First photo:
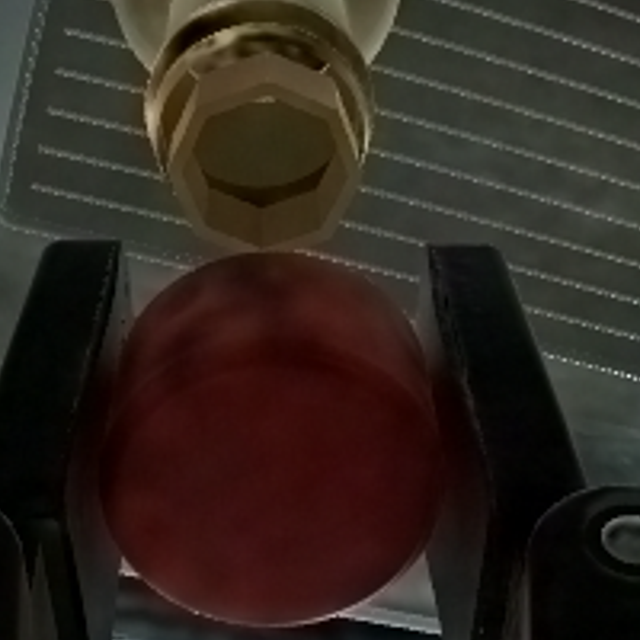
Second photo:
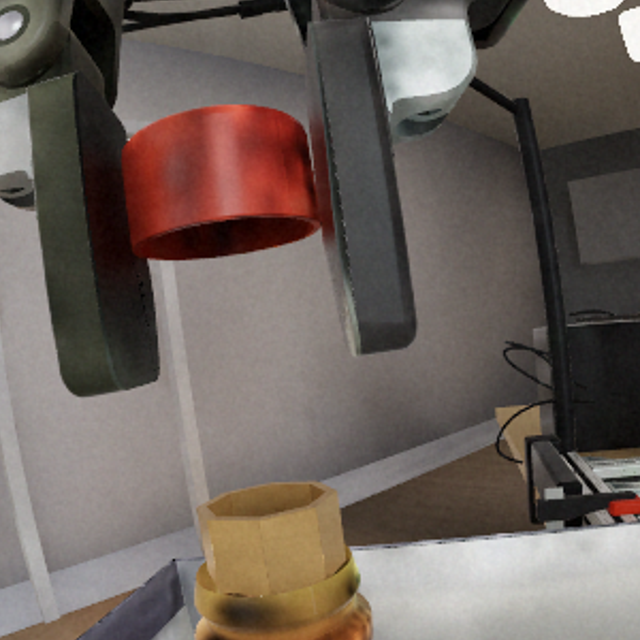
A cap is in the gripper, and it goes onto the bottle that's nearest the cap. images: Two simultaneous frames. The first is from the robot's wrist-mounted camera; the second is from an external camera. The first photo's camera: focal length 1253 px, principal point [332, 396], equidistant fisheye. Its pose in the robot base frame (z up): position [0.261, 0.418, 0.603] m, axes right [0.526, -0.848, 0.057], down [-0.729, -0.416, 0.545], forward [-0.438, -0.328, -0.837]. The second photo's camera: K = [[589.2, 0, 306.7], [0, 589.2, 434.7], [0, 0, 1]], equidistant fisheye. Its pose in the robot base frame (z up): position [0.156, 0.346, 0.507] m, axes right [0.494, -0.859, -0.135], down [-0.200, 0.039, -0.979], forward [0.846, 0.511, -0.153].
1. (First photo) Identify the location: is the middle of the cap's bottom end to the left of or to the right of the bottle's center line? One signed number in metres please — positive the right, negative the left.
0.0002

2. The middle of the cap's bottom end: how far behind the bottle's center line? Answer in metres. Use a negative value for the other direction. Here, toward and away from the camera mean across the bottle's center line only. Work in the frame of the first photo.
0.0037

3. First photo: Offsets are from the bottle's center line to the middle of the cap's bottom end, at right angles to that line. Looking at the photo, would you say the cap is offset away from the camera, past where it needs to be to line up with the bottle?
Yes

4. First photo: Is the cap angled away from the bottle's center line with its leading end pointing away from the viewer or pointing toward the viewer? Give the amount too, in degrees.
0°

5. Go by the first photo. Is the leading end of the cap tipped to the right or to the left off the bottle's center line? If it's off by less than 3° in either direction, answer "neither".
neither

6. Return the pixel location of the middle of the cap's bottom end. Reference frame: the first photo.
[272, 393]

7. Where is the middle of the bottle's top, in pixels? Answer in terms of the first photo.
[264, 174]

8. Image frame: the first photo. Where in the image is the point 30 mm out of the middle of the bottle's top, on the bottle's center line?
[267, 321]

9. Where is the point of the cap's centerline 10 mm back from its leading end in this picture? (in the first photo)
[274, 469]

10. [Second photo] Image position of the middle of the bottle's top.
[265, 499]

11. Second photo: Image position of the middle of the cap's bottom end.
[227, 240]

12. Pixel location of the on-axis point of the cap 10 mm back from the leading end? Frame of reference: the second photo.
[217, 167]

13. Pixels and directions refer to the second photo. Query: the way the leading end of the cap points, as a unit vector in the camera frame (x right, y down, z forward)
[0.13, 0.98, 0.15]

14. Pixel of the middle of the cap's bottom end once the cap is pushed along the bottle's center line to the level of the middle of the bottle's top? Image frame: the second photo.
[265, 506]

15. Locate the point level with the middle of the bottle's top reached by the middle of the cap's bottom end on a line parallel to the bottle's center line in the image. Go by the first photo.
[267, 207]
